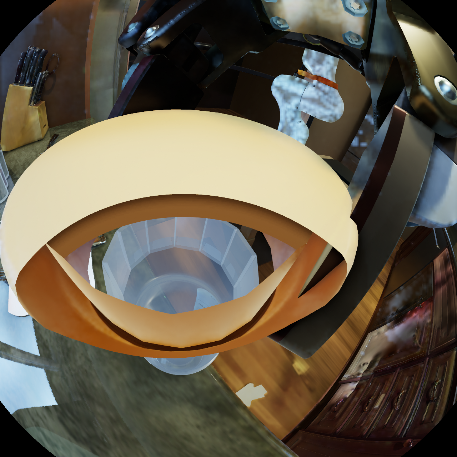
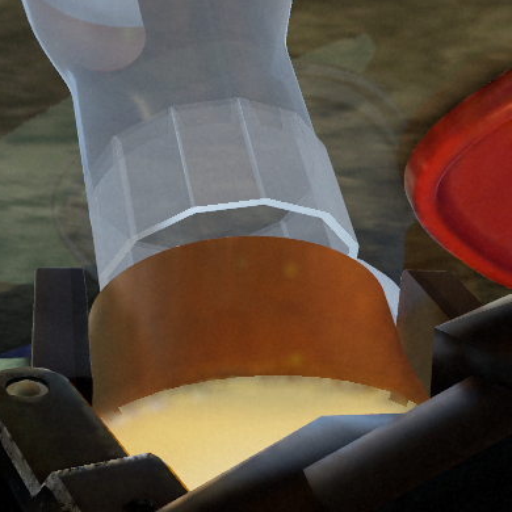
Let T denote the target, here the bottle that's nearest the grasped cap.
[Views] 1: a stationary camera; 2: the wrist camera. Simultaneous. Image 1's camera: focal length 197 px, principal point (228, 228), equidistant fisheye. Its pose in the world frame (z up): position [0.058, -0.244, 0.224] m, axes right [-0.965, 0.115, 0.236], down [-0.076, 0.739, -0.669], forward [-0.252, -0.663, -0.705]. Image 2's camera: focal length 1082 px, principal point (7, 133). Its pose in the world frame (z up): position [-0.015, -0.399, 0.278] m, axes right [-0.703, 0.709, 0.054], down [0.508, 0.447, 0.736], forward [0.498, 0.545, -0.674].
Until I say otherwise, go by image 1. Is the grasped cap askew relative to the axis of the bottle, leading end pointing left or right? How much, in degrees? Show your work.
Leading end at (179, 248)
20 mm back along its center line: (179, 165)
If it were straight, that would be at (188, 168)
The difference has a component of 10.1 px left
At about 6.54 px/mm, that's 10.1 / 6.54 = 1.5 mm
Its tail end leans asin(1.5 / 20) = 4° that way, so its leading end points right
Answer: right, 4°

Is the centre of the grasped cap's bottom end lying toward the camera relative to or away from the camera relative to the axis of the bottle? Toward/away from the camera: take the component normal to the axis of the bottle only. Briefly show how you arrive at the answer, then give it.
Image 1: leading end at (179, 248), bottle at (183, 259)
Image 2: leading end at (235, 320), bottle at (228, 279)
Let g be the gap along the axis, d the offset away from image 1's camera, and s the offset to the right in image 1
s ≈ -1.1 mm
In image 1 it looks 2.4 mm out along the axis: 0.55 g + 0.84 d + 0.02 s = 2.4
In image 2 it looks 6.2 mm out along the axis: 0.84 g - 0.49 d - 0.25 s = 6.2
Solving: g = 6.3 mm, d = -1.3 mm
Answer: toward

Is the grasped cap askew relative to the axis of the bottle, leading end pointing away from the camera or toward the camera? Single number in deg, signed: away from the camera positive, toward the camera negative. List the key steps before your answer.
If it were straight, the grasped cap would be seen about 36° from end-on
It's seen about 39° from end-on
Its tail end leans 39 - 36 = 3° away from the camera, so its leading end points toward the camera
Answer: -3

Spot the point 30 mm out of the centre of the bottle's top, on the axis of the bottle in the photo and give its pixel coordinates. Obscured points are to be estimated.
(199, 144)

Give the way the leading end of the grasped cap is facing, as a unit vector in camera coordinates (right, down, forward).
[-0.16, 0.70, 0.70]

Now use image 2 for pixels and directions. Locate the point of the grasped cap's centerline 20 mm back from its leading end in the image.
(250, 442)

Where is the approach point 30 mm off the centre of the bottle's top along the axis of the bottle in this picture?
(269, 459)

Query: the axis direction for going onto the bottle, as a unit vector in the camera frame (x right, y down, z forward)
[-0.05, -0.74, 0.67]

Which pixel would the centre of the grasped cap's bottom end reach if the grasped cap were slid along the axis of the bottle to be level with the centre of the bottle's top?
(227, 285)

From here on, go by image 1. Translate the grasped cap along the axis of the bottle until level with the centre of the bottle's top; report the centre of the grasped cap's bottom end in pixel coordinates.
(178, 263)
